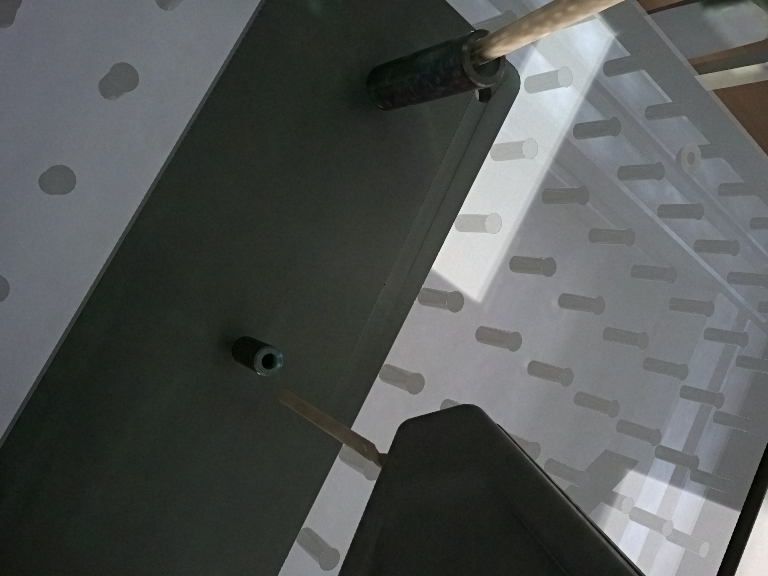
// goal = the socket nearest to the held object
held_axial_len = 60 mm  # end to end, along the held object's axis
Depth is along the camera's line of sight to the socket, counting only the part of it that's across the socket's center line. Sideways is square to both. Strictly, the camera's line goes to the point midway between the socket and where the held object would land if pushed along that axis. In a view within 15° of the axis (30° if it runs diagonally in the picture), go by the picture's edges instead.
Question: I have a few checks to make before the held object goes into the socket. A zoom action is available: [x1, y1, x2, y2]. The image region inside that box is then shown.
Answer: [180, 270, 430, 520]
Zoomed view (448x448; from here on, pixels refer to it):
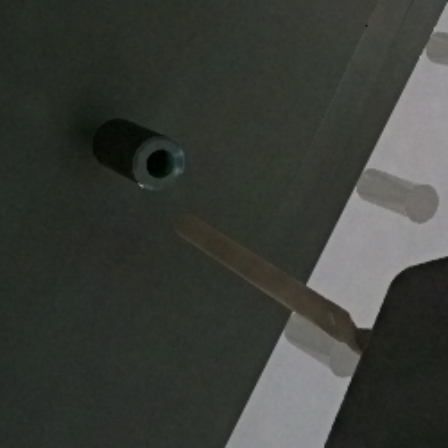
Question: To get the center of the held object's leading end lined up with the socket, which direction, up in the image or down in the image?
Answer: up
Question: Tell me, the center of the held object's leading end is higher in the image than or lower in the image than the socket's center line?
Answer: lower
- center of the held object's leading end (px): x=184, y=224
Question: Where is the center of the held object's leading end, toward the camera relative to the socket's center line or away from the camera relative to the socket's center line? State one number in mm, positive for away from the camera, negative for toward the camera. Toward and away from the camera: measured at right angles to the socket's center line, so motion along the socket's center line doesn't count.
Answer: -5
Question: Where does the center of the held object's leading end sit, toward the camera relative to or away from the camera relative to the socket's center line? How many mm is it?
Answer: toward, 5 mm
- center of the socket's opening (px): x=160, y=164
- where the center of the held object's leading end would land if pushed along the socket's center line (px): x=104, y=179
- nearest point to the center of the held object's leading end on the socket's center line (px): x=247, y=204
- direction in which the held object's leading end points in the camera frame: [-0.51, -0.12, 0.85]
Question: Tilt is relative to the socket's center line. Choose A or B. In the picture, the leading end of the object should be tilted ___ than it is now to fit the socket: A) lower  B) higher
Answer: A
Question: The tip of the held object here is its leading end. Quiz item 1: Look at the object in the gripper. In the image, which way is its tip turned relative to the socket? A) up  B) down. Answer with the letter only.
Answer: A
